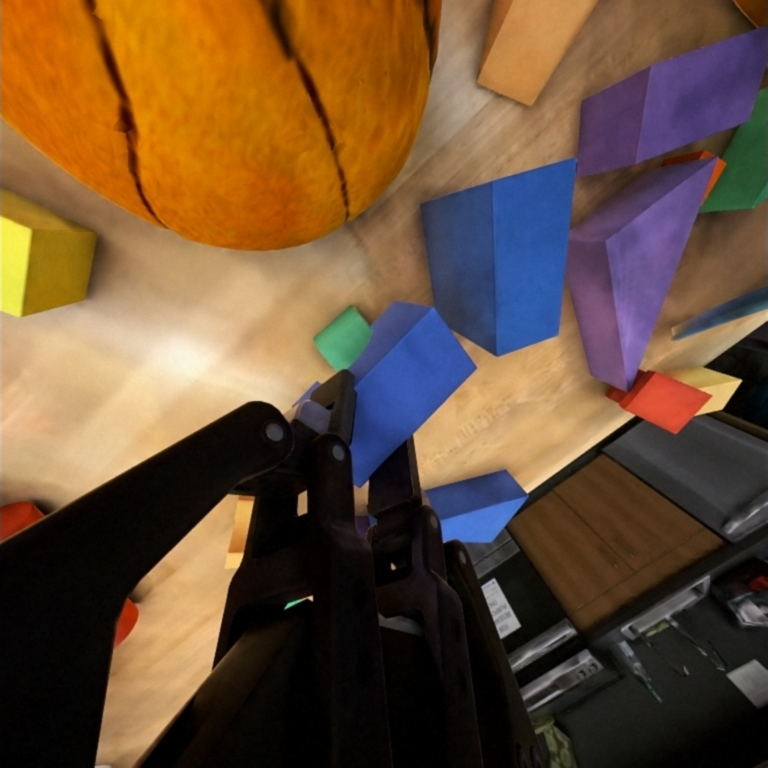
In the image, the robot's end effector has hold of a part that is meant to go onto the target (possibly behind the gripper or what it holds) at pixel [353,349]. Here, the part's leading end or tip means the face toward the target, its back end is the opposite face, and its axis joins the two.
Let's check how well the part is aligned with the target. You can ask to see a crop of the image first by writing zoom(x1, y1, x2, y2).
zoom(260, 270, 470, 480)
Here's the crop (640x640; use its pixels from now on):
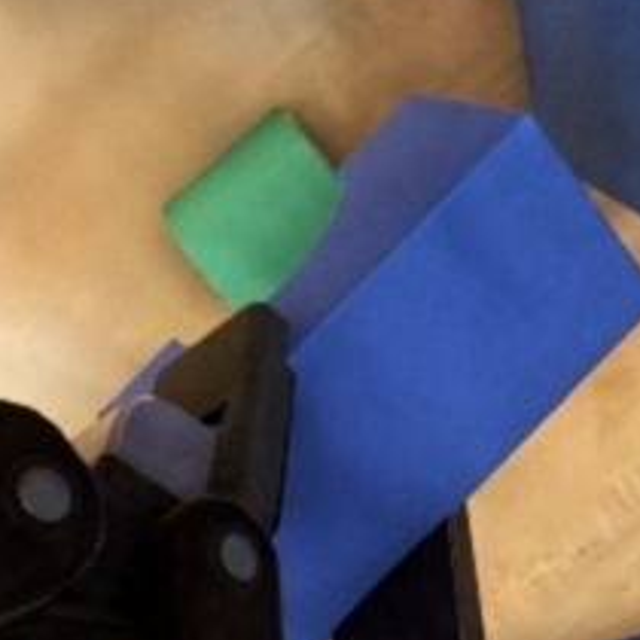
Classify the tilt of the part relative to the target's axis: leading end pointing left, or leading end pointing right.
Left
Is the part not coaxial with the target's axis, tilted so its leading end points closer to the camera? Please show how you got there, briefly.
If it were straight, the part would be seen about 28° from end-on
It's seen about 25° from end-on
Its back end leans 28 - 25 = 3° closer to the camera, so its leading end points farther from the camera
Final answer: No
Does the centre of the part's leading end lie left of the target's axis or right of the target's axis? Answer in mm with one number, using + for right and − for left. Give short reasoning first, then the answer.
Leading end at [325, 322], target at [284, 243]
Gap along the axis ≈ 37.6 mm
Pushed straight on, it lands at [291, 247]
Its miss has a component of 5.0 px right
Scale that way ≈ 4.68 px/mm
Offset = 5.0 / 4.68 = 1.1 mm
Final answer: 1.1
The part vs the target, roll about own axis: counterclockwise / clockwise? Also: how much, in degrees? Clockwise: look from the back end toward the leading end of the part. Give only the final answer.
Counterclockwise, 2 deg
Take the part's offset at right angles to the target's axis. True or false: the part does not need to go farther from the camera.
True
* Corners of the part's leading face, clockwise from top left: [411, 90], [530, 240], [250, 527], [93, 416]
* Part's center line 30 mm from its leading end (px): [387, 389]
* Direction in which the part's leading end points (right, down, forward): [-0.35, -0.34, 0.87]
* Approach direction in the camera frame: [-0.25, -0.46, 0.85]
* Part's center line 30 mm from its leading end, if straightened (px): [366, 412]
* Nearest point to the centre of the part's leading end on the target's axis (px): [317, 318]
